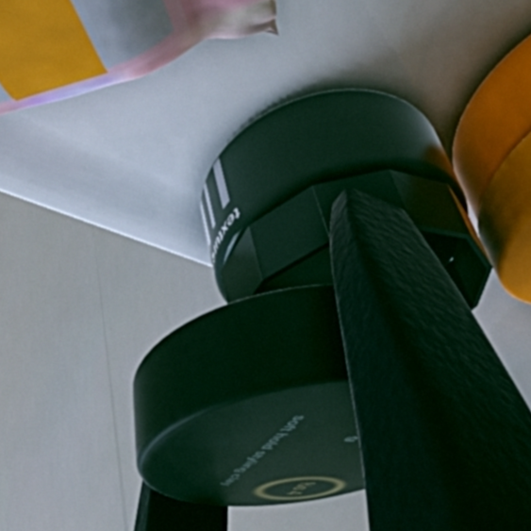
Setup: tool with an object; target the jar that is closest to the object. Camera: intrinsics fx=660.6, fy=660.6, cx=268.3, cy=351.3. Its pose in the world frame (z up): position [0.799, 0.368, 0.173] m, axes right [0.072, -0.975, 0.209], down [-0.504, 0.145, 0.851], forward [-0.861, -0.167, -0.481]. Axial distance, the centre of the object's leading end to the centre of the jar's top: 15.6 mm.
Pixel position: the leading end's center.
(295, 374)
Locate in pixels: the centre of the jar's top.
(361, 314)
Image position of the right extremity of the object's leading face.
(456, 338)
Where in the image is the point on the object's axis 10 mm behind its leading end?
(303, 414)
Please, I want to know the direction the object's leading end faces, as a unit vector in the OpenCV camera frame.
[-0.14, -0.87, 0.48]
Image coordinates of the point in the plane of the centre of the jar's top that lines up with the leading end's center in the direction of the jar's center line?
(280, 318)
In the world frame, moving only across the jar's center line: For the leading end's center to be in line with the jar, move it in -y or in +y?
-y
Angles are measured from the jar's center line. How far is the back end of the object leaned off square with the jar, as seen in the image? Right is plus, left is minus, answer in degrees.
-4°
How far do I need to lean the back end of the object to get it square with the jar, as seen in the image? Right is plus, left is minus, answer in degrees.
4°
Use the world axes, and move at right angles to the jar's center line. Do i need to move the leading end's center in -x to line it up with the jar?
Yes
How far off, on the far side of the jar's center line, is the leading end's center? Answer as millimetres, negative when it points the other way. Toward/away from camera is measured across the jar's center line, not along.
-9.8
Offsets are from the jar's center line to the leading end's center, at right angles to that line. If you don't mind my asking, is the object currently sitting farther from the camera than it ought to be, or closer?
closer
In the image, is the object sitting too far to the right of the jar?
No
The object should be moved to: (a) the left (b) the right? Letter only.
b
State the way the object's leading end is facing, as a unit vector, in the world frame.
[0.02, -0.07, -1.00]
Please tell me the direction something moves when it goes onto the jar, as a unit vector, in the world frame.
[0.00, 0.00, -1.00]
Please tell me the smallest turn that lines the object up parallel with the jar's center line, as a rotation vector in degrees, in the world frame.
[4, 1, 0]
